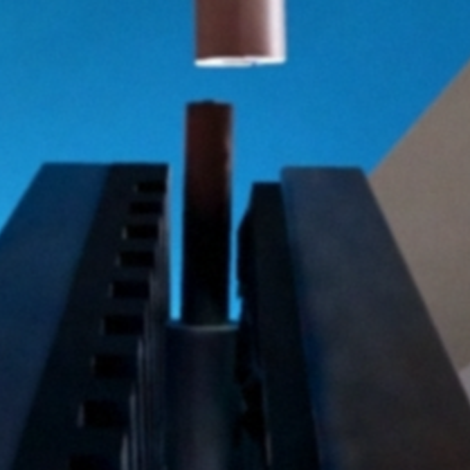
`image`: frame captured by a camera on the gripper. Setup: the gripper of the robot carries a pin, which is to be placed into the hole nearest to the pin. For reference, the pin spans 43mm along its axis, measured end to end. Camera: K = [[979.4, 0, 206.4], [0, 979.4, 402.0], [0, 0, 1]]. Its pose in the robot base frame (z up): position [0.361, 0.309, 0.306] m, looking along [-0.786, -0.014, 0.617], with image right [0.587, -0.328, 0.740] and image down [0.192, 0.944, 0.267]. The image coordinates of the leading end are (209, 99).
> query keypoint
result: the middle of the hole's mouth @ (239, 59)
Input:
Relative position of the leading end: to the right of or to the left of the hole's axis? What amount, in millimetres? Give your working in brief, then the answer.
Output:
Leading end at (209, 99), hole at (239, 59)
Gap along the axis ≈ 3.2 mm
Pushed straight in, it lands at (210, 48)
Its miss has a component of 29.6 px to the left
Scale that way ≈ 14.71 px/mm
Offset = 29.6 / 14.71 = 2.0 mm
Final answer: 2.0 mm left
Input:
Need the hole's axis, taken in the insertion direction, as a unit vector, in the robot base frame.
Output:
[0.00, -0.92, -0.39]
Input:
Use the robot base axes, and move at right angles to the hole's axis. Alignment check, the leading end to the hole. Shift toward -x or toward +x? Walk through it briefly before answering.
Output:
Move to the right ≈ 2.0 mm, along [0.60, -0.31, 0.74]
Move further from the camera ≈ 6.1 mm, along [-0.80, -0.23, 0.55]
x: 2.0 × 0.6 + 6.1 × -0.8 = -3.7 mm
Final answer: -x
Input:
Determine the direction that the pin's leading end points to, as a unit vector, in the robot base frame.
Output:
[-0.01, -0.93, -0.37]
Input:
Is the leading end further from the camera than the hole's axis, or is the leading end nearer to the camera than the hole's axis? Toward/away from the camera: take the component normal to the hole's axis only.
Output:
nearer
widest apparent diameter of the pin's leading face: 49 px
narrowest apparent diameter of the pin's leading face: 4 px
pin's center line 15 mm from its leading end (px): (204, 326)
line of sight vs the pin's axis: 85°
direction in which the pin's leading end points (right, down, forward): [0.02, -0.98, -0.21]
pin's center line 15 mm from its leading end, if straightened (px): (205, 325)
